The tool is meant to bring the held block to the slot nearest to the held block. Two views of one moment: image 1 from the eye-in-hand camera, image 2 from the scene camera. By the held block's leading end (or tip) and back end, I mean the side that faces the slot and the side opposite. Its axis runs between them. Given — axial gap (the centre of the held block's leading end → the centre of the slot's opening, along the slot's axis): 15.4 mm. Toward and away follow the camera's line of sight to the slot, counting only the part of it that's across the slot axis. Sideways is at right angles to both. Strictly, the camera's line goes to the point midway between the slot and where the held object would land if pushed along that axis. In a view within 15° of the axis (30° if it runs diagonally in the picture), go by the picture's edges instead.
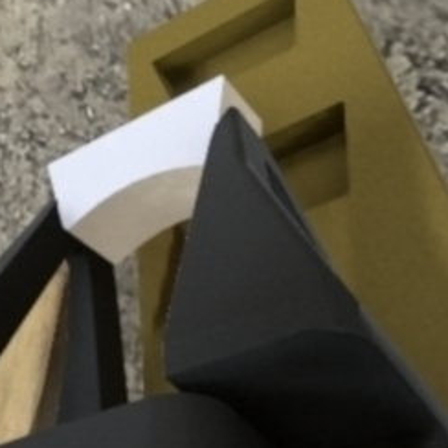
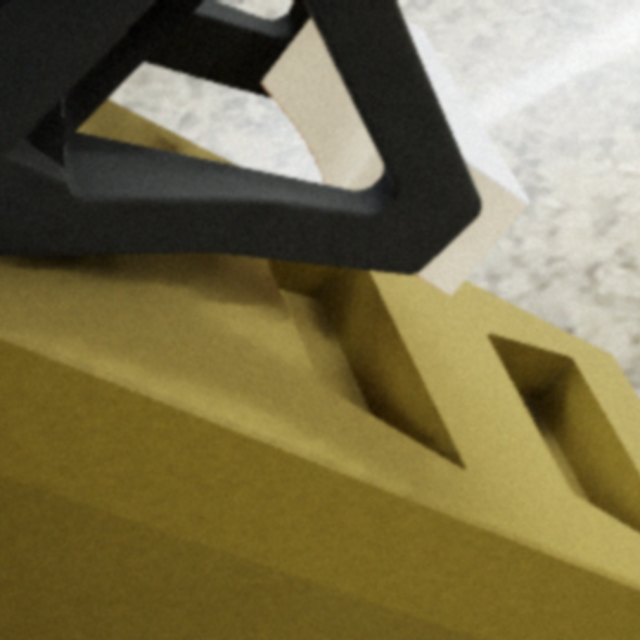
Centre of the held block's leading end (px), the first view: (177,198)
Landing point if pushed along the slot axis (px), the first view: (210,229)
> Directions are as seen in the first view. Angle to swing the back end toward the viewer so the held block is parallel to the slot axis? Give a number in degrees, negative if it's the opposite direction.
-0.3
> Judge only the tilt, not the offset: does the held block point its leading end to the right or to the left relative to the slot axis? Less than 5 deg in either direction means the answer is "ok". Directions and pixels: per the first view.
ok
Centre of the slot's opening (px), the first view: (257,182)
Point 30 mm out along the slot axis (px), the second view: (476,175)
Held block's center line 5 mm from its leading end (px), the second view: (367,149)
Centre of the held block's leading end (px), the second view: (346,174)
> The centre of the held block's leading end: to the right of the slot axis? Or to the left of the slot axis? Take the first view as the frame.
Left
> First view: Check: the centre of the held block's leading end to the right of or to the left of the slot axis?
Left
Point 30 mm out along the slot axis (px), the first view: (194,113)
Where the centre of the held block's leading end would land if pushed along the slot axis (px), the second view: (284,250)
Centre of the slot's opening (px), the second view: (348,326)
